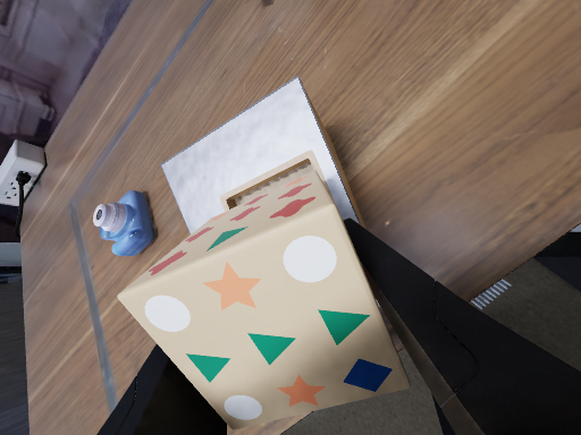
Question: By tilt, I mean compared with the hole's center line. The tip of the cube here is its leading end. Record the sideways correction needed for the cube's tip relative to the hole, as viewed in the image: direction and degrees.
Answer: Right, 13°

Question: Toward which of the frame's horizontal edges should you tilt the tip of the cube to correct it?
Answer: Toward the bottom edge

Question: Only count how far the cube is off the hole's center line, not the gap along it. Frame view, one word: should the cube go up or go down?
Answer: up

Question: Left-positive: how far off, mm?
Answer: -7.2 mm

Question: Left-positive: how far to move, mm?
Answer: 7.2 mm

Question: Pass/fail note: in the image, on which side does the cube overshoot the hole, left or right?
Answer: Right
